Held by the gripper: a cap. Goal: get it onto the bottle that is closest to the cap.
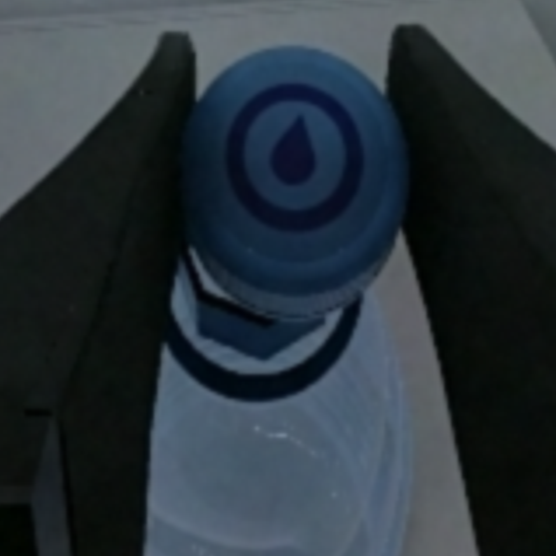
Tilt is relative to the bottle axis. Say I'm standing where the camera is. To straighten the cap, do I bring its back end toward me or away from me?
Away

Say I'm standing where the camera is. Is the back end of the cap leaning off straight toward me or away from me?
Toward

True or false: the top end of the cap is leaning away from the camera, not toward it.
False

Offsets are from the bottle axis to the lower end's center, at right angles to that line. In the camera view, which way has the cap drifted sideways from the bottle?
To the right

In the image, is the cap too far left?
No

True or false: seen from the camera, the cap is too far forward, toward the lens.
False

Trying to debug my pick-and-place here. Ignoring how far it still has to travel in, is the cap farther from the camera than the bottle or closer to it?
Farther
